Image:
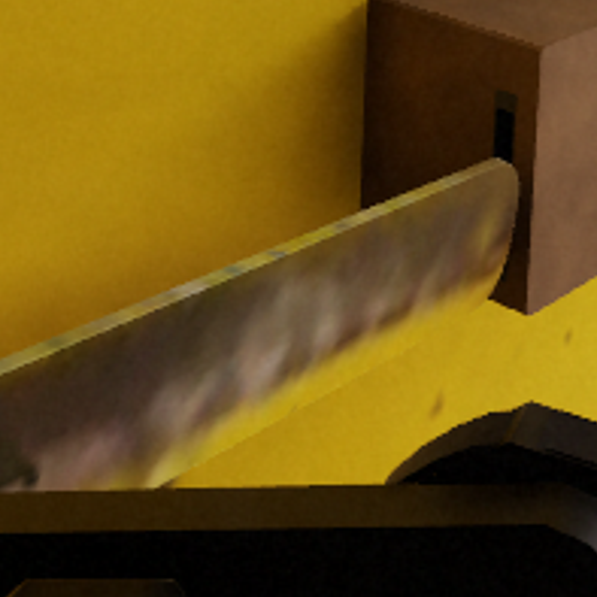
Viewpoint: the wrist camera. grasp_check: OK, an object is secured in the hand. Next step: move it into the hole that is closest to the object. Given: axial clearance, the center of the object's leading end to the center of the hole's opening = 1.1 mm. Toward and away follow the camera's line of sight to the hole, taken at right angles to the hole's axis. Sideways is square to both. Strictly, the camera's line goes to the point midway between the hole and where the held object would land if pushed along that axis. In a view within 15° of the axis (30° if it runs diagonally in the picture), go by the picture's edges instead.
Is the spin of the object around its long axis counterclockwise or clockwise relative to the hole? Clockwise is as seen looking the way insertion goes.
Clockwise
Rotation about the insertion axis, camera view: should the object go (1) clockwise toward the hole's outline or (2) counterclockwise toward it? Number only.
2
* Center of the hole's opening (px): (501, 186)
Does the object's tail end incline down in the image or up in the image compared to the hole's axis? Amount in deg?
Up, 1°
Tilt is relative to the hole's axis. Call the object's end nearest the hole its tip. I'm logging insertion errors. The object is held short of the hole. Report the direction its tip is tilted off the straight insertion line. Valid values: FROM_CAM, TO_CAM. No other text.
FROM_CAM
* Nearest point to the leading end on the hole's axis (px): (495, 189)
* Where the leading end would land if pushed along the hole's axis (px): (514, 220)
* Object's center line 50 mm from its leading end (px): (232, 352)
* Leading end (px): (508, 223)
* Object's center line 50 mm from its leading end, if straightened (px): (167, 400)
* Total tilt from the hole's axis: 12°
